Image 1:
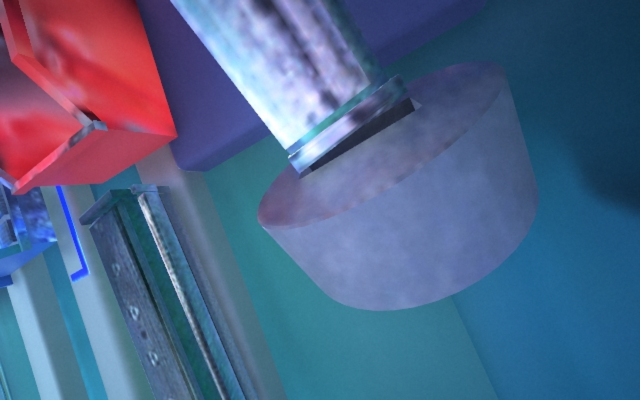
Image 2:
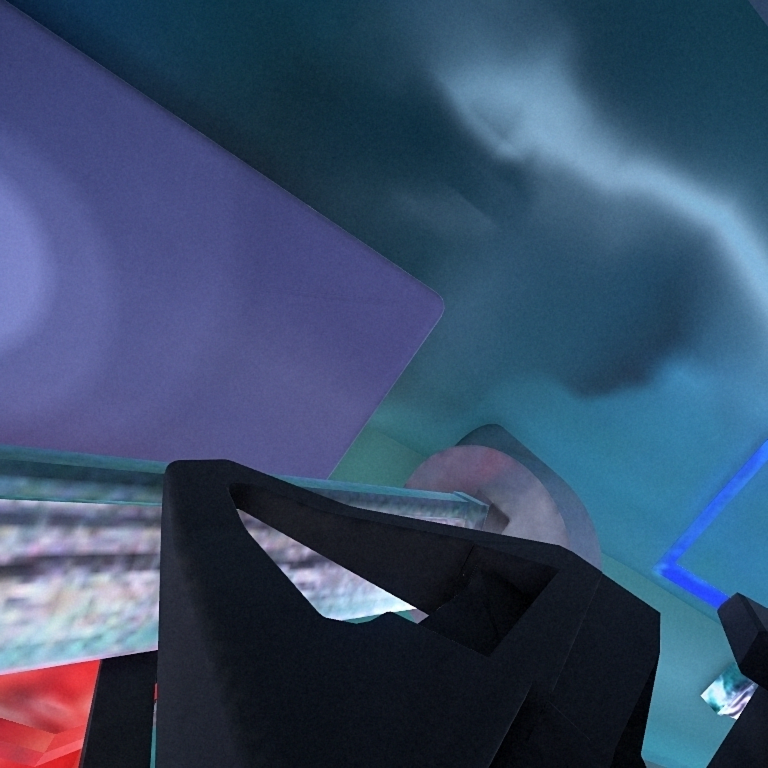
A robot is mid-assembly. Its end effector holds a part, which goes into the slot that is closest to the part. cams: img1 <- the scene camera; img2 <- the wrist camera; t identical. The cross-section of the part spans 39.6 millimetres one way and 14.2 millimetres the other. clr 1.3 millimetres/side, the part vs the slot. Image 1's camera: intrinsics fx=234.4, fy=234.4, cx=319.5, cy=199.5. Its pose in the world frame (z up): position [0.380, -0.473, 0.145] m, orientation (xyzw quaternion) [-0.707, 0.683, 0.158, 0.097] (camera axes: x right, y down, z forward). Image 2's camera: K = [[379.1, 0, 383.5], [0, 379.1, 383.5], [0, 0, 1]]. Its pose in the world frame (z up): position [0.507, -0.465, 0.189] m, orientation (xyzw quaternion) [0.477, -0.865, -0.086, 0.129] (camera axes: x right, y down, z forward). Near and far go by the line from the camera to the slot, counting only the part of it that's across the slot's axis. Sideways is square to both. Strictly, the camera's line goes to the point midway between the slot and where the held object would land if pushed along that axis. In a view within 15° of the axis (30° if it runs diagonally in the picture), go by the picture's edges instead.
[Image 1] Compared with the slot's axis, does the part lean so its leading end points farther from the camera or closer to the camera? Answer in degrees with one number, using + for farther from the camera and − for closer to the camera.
-6
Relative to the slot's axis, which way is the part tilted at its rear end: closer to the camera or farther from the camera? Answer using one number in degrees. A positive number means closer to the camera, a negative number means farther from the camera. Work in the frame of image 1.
-6
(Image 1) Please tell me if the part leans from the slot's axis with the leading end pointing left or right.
Right
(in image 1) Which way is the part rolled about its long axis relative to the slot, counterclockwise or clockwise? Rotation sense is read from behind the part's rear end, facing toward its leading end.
Counterclockwise
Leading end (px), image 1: (347, 133)
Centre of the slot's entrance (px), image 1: (352, 139)
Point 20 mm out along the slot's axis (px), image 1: (318, 82)
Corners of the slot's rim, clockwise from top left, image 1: (305, 161), (409, 96), (423, 105), (297, 180)
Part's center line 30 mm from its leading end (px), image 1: (289, 45)
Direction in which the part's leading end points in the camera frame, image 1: [0.59, 0.76, 0.27]
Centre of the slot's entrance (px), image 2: (464, 546)
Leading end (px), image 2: (462, 548)
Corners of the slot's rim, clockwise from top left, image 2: (478, 489), (511, 519), (450, 604), (424, 569)
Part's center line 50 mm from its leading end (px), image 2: (359, 551)
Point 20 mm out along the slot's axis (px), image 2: (434, 549)
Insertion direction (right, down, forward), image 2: [0.68, 0.25, 0.69]
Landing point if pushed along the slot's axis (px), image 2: (465, 548)
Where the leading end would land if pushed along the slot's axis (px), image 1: (352, 140)
